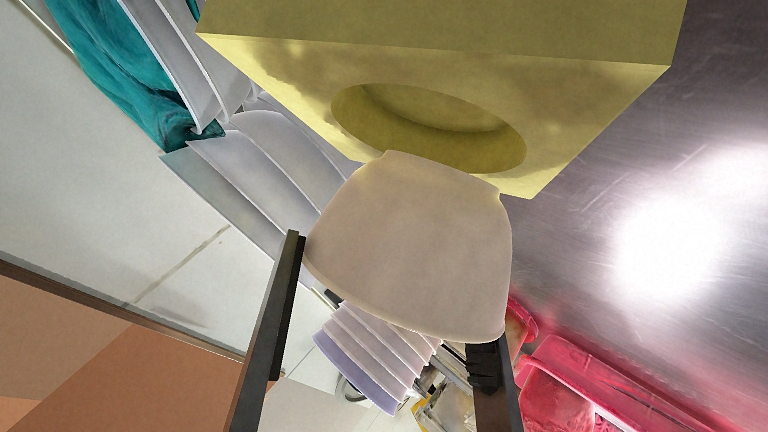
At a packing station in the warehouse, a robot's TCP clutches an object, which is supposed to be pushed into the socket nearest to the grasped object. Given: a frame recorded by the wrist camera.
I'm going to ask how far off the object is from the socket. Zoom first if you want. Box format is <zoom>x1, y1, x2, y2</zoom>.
<zoom>260, 2, 690, 432</zoom>
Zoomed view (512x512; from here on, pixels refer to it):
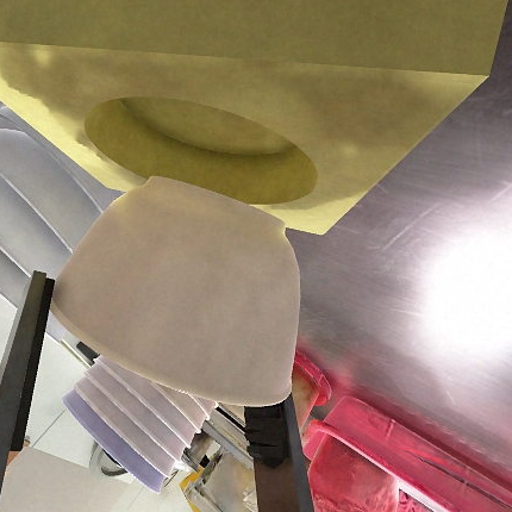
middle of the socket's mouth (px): (194, 164)
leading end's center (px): (215, 201)
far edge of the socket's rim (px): (189, 194)
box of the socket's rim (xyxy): [84, 96, 318, 204]
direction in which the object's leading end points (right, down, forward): [0.34, -0.93, -0.12]
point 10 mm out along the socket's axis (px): (186, 191)
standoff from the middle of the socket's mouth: 9.6 mm
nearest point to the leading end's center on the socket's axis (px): (186, 190)
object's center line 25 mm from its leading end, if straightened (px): (196, 267)

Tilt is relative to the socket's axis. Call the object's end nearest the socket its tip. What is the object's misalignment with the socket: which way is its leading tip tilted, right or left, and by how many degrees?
Right, 4 degrees

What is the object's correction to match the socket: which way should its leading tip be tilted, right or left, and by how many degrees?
Left, 4 degrees

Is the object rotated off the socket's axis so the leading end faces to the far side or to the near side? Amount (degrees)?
10 degrees to the near side

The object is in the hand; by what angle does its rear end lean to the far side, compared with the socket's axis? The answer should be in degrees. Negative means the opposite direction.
10

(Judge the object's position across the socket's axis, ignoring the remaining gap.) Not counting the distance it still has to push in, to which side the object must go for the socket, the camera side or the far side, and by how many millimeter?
To the camera side, 3.7 mm.

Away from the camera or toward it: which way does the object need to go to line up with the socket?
toward

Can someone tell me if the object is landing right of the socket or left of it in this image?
It's landing right of it.

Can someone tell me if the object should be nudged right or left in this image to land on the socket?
It should be nudged left.
